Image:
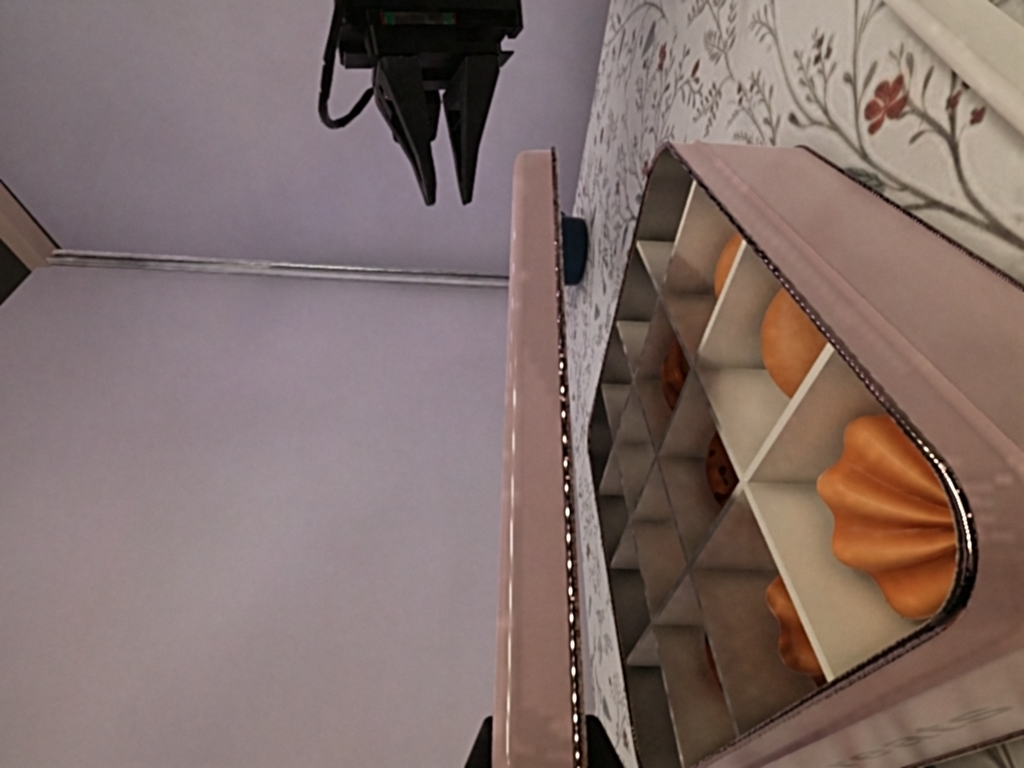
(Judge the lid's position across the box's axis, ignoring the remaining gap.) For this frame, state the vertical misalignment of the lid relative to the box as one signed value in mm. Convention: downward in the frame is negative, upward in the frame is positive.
-13.8 mm
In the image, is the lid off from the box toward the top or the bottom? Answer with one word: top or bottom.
bottom
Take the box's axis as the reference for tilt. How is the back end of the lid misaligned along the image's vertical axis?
Tilted down
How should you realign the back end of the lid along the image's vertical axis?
Tilt it up
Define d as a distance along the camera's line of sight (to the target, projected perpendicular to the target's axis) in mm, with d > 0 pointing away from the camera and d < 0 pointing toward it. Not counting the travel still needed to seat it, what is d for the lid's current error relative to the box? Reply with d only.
7.3
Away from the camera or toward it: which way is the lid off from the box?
away
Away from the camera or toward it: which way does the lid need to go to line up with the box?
toward
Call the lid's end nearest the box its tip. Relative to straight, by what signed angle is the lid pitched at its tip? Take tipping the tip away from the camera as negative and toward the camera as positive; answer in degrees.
+6°
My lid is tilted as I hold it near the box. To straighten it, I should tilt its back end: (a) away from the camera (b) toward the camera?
b
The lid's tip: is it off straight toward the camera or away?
Toward, by 6°.
